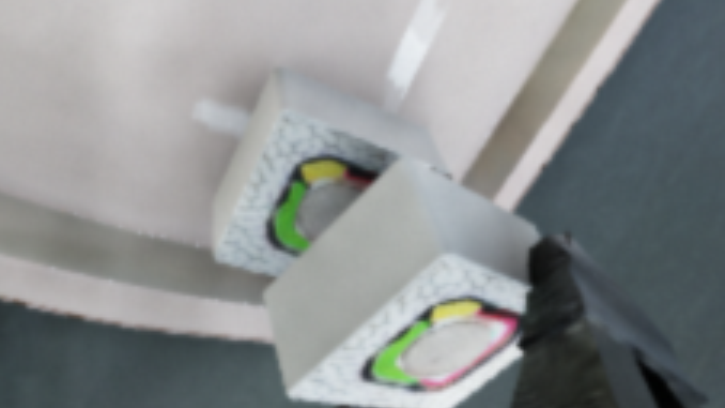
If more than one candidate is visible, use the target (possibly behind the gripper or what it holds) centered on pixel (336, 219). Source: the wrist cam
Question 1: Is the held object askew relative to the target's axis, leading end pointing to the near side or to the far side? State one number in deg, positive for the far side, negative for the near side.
-14
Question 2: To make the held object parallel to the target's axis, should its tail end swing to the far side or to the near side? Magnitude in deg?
14° to the near side
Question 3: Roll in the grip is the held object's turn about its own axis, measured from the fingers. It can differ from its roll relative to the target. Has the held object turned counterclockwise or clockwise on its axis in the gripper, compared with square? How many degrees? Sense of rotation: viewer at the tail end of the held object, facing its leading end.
5° clockwise
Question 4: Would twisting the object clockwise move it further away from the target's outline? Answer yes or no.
Yes
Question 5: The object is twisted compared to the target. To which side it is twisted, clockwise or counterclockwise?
Clockwise
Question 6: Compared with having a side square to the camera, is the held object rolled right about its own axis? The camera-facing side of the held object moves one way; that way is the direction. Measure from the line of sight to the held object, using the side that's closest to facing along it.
no
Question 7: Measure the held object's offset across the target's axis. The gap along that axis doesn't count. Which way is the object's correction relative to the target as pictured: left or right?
Left
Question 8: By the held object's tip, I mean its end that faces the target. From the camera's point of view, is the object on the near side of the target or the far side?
The near side.
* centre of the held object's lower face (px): [406, 255]
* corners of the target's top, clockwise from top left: [282, 106], [457, 176], [378, 305], [209, 263]
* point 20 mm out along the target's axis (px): [351, 280]
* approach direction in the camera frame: [-0.33, -0.60, 0.73]
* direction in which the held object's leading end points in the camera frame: [-0.39, -0.75, 0.53]
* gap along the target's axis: 19.9 mm
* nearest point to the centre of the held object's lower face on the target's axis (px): [351, 280]
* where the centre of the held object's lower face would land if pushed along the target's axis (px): [386, 197]
